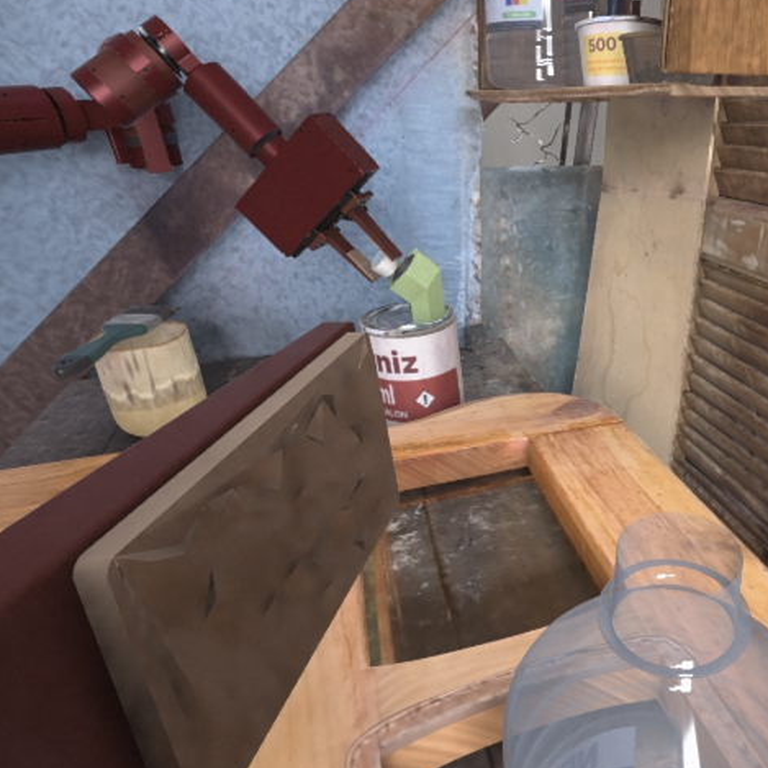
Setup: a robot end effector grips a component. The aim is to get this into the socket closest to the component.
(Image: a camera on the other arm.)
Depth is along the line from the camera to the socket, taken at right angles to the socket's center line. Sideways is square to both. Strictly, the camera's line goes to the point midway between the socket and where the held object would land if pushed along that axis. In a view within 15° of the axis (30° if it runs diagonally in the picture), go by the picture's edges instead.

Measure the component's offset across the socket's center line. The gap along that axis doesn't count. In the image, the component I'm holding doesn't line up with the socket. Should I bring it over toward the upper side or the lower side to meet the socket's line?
upper

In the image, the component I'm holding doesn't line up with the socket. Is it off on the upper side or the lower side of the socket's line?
lower

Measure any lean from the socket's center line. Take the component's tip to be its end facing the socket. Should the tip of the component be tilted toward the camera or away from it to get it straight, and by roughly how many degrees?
Toward the camera, 8°

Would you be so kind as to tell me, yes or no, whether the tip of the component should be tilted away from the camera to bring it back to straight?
No
